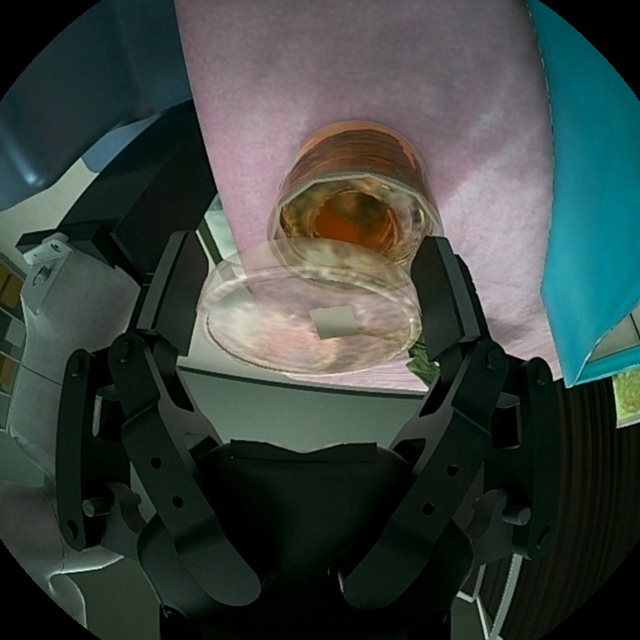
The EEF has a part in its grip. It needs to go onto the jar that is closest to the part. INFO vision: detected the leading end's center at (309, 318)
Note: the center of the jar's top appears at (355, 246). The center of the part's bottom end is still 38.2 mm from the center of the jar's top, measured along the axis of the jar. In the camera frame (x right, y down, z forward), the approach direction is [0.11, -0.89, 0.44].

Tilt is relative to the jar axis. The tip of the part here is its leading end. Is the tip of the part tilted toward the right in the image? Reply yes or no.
no
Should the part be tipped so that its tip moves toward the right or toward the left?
Its tip should move toward the right.
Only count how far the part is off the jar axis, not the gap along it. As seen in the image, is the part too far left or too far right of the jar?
Too far left
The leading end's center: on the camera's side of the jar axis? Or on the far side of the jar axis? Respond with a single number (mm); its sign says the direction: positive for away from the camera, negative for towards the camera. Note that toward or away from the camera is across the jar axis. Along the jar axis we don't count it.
4.1
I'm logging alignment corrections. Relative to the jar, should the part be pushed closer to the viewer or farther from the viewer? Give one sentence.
It should be pushed closer to the viewer.
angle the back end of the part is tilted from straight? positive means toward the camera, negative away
+4°
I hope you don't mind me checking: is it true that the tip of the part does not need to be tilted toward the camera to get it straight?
No
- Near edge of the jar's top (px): (367, 175)
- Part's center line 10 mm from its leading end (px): (308, 340)
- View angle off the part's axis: 60°
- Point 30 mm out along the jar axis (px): (352, 300)
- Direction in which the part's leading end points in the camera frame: [0.01, -0.87, 0.50]
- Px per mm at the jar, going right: 2.1
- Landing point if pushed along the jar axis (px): (319, 248)
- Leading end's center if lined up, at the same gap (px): (351, 318)
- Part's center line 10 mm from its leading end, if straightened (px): (305, 340)
